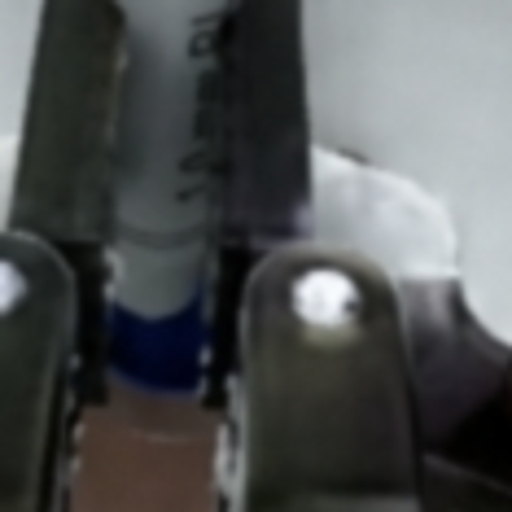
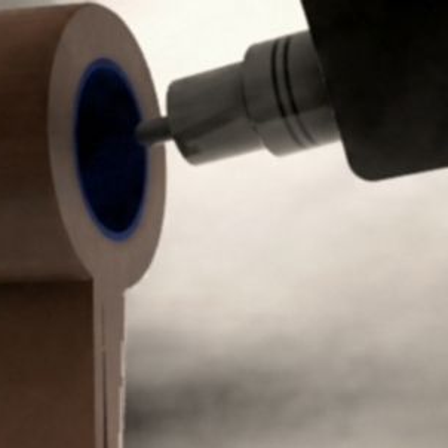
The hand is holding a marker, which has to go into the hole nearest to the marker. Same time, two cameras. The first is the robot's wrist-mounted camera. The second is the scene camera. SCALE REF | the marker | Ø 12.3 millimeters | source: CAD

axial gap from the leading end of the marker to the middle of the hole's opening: 2 mm
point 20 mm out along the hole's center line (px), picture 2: x=280, y=141
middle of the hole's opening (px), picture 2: x=112, y=150
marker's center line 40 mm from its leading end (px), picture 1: x=171, y=61
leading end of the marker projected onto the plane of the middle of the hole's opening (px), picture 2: x=121, y=137
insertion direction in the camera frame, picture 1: [-0.11, 0.82, 0.56]

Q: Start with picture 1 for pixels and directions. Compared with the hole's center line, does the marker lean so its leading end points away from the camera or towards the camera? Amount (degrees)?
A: away, 11 deg

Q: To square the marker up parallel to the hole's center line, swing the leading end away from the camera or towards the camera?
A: towards
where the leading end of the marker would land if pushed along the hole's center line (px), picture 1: x=149, y=327
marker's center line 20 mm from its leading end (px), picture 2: x=294, y=94
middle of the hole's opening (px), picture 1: x=177, y=328
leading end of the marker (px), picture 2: x=136, y=137
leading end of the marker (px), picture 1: x=151, y=315
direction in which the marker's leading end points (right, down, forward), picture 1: [-0.10, 0.70, 0.70]

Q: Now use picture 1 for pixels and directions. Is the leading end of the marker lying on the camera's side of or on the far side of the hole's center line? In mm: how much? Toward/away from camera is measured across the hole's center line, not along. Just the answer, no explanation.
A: 0 mm
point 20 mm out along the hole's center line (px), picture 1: x=191, y=189

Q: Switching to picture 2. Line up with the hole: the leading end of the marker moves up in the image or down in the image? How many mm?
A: down, 1 mm

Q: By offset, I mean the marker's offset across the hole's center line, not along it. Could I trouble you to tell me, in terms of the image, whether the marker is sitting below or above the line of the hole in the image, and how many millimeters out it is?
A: Above, 1 mm
